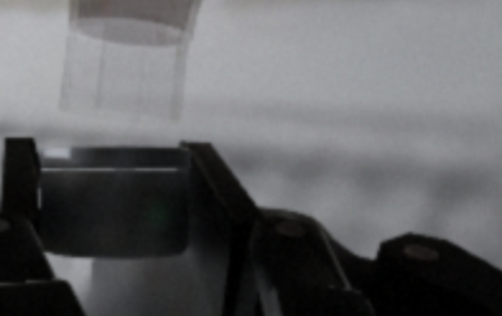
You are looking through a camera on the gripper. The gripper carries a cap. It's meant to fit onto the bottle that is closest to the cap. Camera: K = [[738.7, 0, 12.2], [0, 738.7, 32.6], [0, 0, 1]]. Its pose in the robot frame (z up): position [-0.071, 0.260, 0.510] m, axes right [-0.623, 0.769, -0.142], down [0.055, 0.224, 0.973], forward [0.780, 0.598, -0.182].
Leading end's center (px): (113, 149)
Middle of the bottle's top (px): (118, 117)
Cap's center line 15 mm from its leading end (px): (115, 223)
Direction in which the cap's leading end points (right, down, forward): [0.01, -0.98, 0.19]
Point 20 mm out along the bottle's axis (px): (107, 214)
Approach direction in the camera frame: [0.14, -0.97, 0.18]
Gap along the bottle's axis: 7 mm
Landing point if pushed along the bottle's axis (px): (117, 117)
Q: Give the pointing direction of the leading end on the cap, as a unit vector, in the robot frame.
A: [0.09, -0.10, -0.99]
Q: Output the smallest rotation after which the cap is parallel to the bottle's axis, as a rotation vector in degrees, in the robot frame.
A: [6, 5, 0]
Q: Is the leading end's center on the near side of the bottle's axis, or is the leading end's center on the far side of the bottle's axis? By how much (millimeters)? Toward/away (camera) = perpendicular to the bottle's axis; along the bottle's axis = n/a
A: Unclear from this view: probably between 17 mm to the near side and 8 mm to the far side. I'd look again from closer, or from another side.
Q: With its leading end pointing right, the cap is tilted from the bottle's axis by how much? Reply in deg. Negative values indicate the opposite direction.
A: -8
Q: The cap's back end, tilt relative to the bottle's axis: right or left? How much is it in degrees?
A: 8° right
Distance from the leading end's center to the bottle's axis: 0 mm
